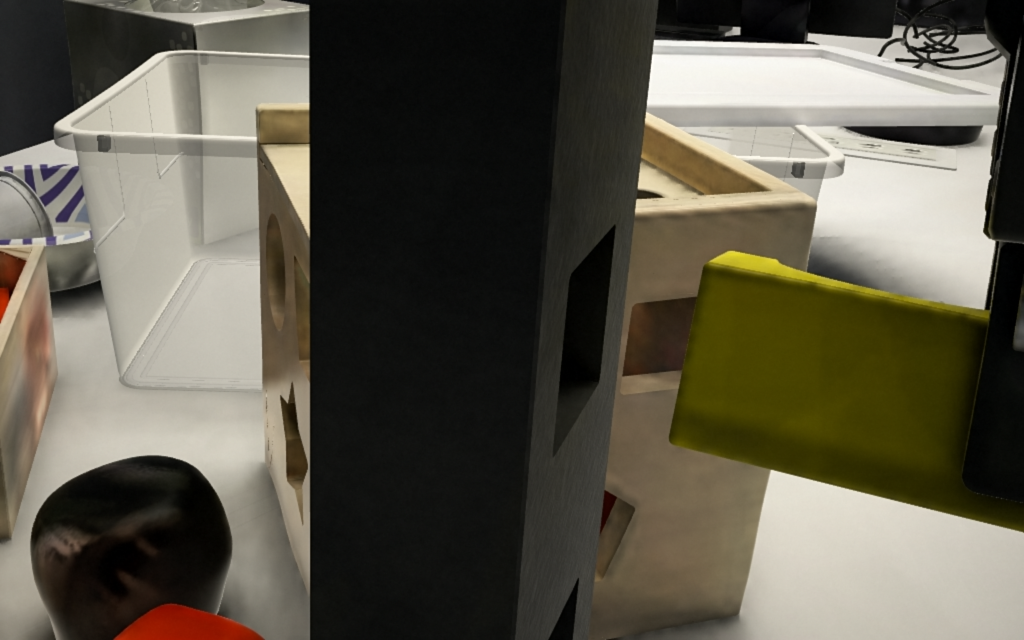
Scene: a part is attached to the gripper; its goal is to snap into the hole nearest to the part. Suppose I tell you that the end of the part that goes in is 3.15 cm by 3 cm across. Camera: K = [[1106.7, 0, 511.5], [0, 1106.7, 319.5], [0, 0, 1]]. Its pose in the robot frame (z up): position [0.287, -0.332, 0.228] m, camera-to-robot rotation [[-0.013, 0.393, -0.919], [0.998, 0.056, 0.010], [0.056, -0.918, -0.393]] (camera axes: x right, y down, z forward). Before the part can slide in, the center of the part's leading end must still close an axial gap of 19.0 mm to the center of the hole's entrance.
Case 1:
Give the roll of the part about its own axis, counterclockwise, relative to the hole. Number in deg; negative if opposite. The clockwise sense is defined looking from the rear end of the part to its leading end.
-13.1

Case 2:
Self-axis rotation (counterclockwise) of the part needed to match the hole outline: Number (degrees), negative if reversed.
13.1

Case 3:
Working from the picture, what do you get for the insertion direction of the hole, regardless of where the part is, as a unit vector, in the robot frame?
[-0.31, -0.95, 0.00]

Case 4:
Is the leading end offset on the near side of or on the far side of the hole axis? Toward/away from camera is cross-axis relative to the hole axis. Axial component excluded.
Far side

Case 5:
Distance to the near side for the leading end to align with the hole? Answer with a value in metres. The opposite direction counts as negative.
0.004

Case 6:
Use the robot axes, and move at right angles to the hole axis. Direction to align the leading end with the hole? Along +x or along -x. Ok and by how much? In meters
+x, 0.005 m

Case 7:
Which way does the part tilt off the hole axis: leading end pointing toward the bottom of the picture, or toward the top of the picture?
Up

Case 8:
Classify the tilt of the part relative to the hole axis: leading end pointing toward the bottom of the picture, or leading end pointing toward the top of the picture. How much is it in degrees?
Up, 1.9°

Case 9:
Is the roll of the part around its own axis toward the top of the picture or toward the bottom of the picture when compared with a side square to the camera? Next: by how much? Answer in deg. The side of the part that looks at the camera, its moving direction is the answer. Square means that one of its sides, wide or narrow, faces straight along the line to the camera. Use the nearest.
Down, 8.8°

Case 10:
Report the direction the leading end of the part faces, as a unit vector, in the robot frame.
[-0.33, -0.94, 0.03]
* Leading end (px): (697, 341)
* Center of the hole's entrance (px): (585, 336)
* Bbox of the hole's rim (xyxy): [552, 223, 616, 459]
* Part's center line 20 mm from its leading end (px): (813, 366)
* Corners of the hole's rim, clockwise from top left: (616, 223), (599, 387), (552, 459), (568, 273)
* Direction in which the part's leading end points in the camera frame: [-0.94, -0.21, 0.28]
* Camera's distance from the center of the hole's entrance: 19.6 cm
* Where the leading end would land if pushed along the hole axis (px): (592, 322)
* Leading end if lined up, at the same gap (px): (692, 356)
